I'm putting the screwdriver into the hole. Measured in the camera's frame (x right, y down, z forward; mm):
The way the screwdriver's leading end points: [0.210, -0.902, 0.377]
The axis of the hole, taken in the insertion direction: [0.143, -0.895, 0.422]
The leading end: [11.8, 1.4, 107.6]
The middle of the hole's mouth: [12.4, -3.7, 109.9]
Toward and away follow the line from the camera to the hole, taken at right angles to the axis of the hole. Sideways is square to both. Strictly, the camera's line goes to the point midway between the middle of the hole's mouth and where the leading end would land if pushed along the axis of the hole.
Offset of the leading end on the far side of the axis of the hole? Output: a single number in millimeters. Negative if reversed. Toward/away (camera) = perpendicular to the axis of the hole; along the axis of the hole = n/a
0

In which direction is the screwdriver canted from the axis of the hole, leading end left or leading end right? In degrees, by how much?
4 degrees right

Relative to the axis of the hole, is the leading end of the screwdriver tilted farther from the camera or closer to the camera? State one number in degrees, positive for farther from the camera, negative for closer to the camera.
-2
